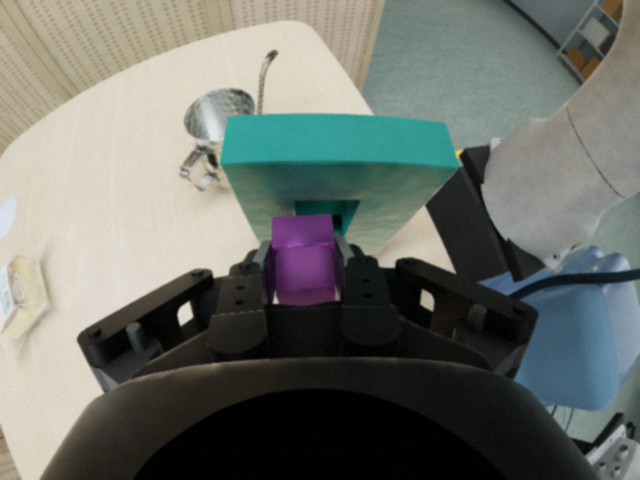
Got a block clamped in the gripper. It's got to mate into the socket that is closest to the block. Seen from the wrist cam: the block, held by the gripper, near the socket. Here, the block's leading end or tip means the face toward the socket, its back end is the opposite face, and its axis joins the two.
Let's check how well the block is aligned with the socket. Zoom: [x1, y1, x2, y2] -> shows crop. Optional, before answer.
[190, 130, 410, 350]
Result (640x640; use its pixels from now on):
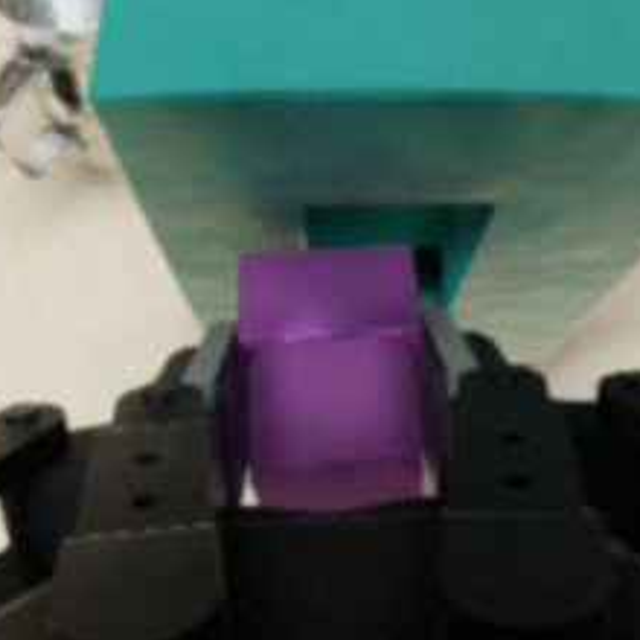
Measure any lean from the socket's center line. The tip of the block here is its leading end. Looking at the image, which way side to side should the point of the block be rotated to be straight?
Right
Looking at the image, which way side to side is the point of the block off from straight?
Left
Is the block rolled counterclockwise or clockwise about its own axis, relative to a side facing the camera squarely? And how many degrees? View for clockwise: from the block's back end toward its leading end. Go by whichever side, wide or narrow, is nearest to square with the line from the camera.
0°
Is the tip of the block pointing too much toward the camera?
No
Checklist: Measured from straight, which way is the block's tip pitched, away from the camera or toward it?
The tip is pitched 14° away from the camera.
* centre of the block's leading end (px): (331, 338)
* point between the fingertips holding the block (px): (332, 377)
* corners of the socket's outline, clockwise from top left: (299, 205), (497, 203), (445, 317), (307, 320)
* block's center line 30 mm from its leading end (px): (338, 474)
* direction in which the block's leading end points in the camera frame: [-0.07, -0.85, 0.52]
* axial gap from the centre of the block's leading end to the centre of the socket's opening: 15.4 mm
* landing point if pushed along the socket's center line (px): (329, 269)
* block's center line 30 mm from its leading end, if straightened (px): (335, 483)
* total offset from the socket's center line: 12.4 mm
